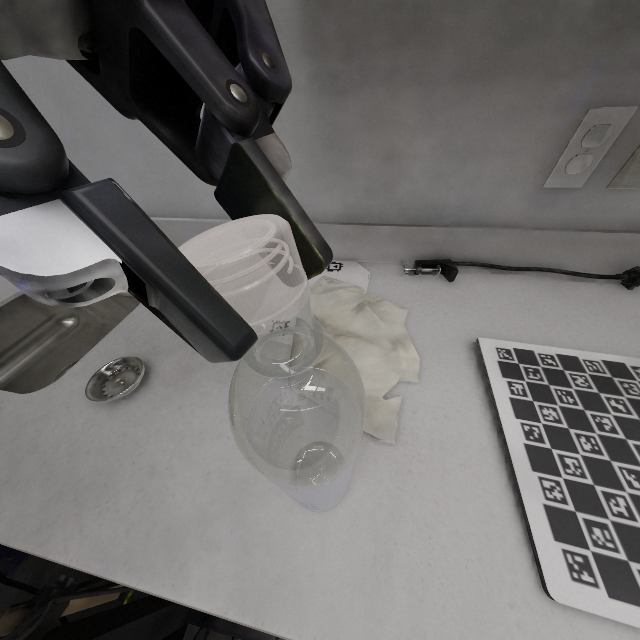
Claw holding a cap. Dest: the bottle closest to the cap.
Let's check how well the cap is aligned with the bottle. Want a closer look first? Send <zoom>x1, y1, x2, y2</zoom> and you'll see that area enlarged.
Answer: <zoom>160, 200, 370, 410</zoom>
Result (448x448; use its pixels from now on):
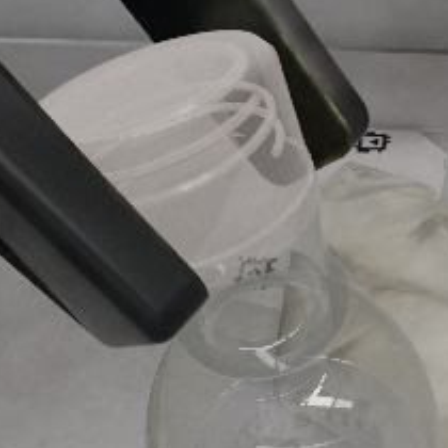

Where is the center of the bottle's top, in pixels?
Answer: (260, 290)

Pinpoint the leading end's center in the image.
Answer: (212, 213)

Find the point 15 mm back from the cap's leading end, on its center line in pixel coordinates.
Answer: (162, 115)

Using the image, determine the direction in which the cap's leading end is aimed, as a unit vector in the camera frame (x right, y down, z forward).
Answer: [0.22, 0.72, 0.66]

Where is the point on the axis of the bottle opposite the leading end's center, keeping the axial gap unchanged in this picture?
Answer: (236, 202)

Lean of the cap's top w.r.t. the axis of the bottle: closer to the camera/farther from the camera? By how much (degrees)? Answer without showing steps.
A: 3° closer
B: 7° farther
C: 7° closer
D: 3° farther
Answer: B

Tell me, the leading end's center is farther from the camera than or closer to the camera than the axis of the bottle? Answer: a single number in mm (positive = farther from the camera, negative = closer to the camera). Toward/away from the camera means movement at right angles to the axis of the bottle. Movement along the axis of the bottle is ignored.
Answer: -1.1

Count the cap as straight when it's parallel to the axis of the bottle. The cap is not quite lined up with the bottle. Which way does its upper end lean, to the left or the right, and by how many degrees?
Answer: To the left, 8°

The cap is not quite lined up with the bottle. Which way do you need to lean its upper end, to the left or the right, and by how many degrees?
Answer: To the right, 8°

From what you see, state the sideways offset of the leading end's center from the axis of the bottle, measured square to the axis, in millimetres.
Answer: 3.8 mm
